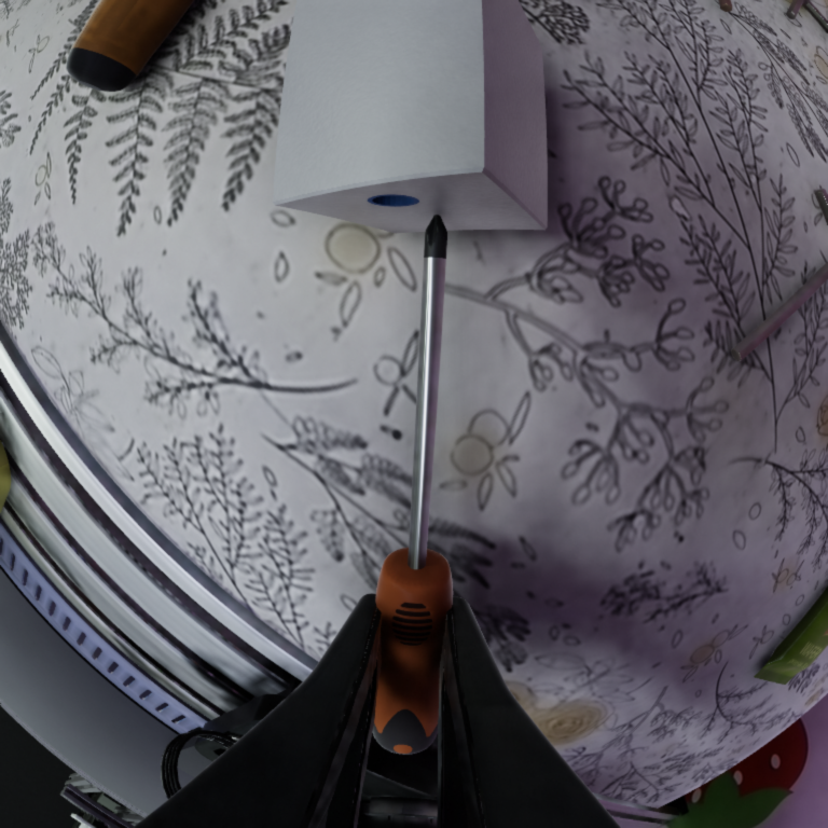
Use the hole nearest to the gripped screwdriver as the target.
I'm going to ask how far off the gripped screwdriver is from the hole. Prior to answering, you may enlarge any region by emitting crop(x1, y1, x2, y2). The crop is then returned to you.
crop(320, 180, 510, 370)
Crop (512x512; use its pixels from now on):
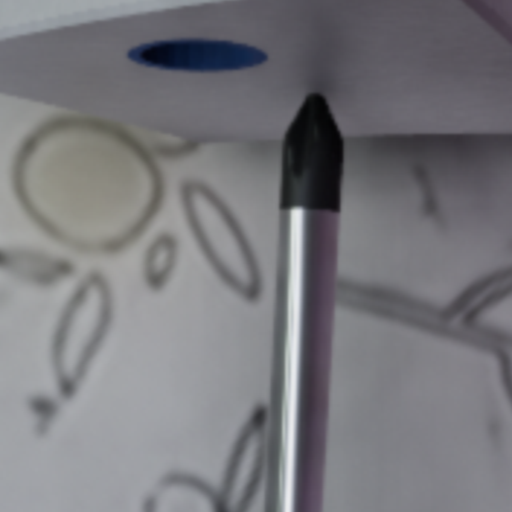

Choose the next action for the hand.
Tilt the gripped screwdriver's tail end 2° toward the camera, pivoting on its leading end. Shift the gripped screwdriver 0.7 cm left and 0.9 cm toward the camera. Then guide it straight in.

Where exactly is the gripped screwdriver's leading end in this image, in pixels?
(315, 95)

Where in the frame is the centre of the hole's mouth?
(197, 56)

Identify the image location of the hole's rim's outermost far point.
(199, 68)

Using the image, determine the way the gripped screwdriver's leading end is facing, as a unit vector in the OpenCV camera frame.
[0.05, -0.95, -0.31]

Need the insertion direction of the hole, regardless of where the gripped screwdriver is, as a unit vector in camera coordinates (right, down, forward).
[0.03, -0.96, -0.27]

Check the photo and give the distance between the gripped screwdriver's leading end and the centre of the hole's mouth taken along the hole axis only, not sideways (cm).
0.0

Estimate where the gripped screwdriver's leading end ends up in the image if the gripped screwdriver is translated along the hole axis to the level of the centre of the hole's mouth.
(315, 91)
